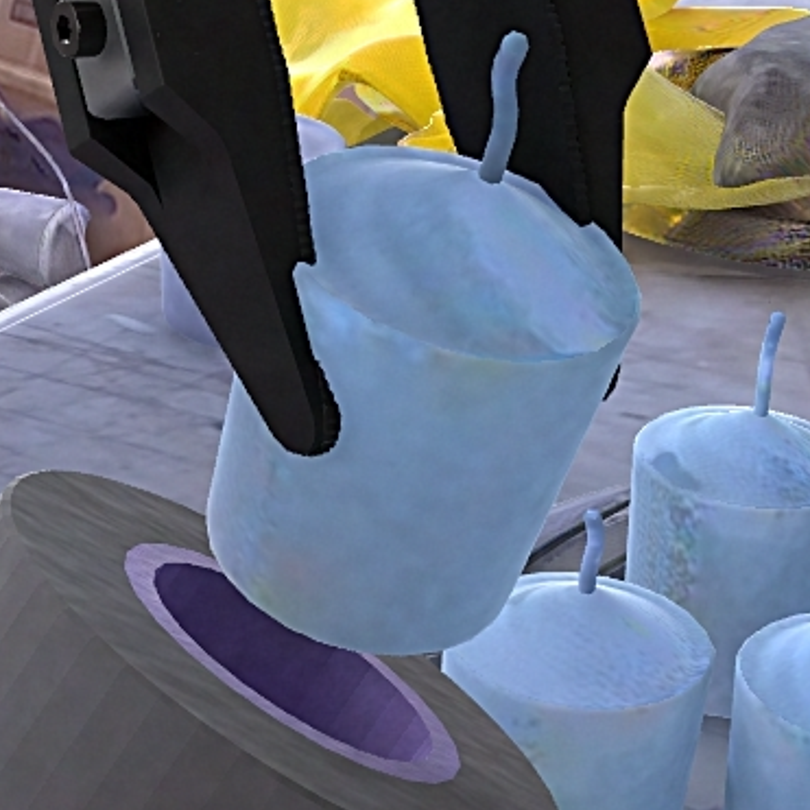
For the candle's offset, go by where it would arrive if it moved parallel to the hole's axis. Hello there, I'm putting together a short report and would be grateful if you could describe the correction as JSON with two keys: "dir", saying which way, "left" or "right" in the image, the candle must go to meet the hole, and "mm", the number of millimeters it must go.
{"dir": "right", "mm": 0.8}
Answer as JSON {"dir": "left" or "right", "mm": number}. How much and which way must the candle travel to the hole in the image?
{"dir": "right", "mm": 0.8}
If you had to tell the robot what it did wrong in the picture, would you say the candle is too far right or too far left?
I'd say it's too far left.
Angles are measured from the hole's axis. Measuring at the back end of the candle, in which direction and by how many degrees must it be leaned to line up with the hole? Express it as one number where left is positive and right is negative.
-12°
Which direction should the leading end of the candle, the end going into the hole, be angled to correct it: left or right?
left
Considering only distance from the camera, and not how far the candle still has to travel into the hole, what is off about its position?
It is too close to the camera
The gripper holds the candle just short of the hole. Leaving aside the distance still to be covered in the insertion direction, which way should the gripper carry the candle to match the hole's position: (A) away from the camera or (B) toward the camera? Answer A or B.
A
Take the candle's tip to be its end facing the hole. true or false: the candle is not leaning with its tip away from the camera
false
